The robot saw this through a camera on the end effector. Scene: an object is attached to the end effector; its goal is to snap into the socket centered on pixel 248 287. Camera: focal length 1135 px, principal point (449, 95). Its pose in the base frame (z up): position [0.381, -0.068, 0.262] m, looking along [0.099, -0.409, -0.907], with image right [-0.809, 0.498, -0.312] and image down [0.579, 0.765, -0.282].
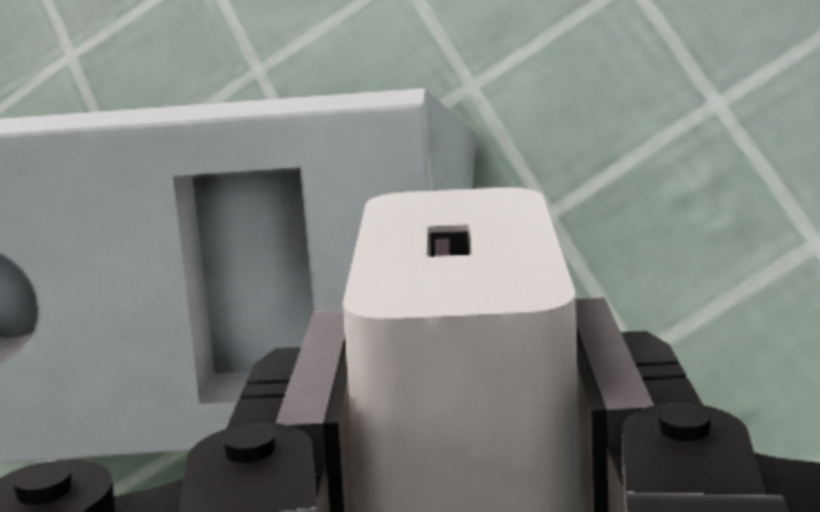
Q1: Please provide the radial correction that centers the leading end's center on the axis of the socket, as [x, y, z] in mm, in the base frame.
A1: [42.4, -13.2, 8.2]

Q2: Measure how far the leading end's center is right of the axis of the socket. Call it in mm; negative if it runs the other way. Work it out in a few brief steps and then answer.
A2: Leading end at (461, 345), socket at (248, 287)
Gap along the axis ≈ 61.5 mm
Pushed straight in, it lands at (458, 230)
Its miss has a component of 186.8 px right
Scale that way ≈ 4.84 px/mm
Offset = 186.8 / 4.84 = 38.6 mm
Answer: +38.6

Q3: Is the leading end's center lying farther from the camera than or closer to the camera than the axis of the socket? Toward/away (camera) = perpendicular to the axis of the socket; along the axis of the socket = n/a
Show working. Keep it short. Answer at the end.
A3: Leading end at (461, 345), socket at (248, 287)
Gap along the axis ≈ 61.5 mm
Pushed straight in, it lands at (458, 230)
Its miss has a component of 109.1 px closer to the camera
Scale that way ≈ 4.64 px/mm
Offset = 109.1 / 4.64 = 23.5 mm
Answer: closer

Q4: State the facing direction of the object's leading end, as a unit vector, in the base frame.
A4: [0.00, -0.55, -0.84]

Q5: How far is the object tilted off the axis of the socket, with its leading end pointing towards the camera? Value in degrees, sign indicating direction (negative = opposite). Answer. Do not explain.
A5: +1

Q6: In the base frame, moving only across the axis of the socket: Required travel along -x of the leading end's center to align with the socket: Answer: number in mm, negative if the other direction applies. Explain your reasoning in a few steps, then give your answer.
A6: Move right ≈ -38.6 mm, along [-0.62, 0.66, -0.42]
Move farther from the camera ≈ 23.5 mm, along [0.78, 0.53, -0.33]
x: -38.6 × -0.62 + 23.5 × 0.78 = 42.3 mm
Answer: -42.3

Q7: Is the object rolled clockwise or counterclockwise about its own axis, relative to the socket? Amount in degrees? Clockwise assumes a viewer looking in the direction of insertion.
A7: clockwise, 2 degrees

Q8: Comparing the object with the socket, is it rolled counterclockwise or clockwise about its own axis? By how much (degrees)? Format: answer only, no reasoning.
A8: clockwise, 2 degrees

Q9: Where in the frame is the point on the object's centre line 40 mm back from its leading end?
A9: (467, 480)

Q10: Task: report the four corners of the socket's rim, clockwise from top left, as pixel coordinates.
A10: (172, 176), (300, 167), (322, 396), (199, 404)

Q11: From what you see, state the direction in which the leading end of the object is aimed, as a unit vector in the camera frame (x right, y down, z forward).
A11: [-0.01, -0.18, 0.98]
